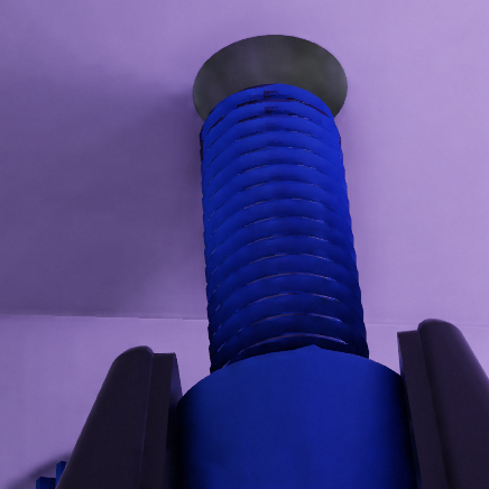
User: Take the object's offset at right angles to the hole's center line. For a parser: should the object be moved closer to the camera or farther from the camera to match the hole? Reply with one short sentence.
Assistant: It should be moved closer to the camera.
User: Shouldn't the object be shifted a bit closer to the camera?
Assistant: Yes
